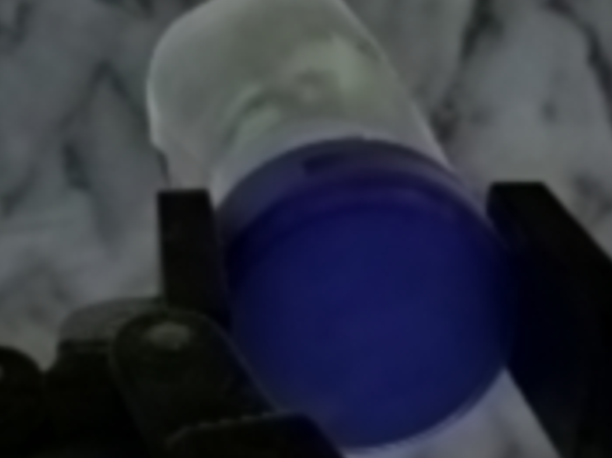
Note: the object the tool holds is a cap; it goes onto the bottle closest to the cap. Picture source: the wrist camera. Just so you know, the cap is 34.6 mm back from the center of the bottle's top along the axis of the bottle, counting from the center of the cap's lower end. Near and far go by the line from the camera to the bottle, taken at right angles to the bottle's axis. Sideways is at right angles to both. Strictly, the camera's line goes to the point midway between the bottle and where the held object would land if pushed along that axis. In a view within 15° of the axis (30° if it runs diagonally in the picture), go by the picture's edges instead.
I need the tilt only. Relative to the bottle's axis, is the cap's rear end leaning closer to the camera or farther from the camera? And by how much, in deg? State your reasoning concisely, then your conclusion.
Leading end at [341, 268]
10 mm back along its center line: [354, 304]
If it were straight, that would be at [349, 291]
The difference has a component of 14.1 px farther from the camera
At about 7.42 px/mm, that's 14.1 / 7.42 = 1.9 mm
Its rear end leans asin(1.9 / 10) = 11° that way, so its leading end points closer to the camera
Final answer: farther, 11°
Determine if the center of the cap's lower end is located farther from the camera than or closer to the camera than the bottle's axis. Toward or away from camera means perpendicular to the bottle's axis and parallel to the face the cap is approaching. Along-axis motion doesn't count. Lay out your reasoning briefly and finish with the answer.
Leading end at [341, 268], bottle at [327, 237]
Gap along the axis ≈ 34.6 mm
Pushed straight on, it lands at [317, 205]
Its miss has a component of 32.8 px closer to the camera
Scale that way ≈ 5.89 px/mm
Offset = 32.8 / 5.89 = 5.6 mm
Final answer: closer
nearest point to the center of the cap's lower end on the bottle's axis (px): [352, 305]
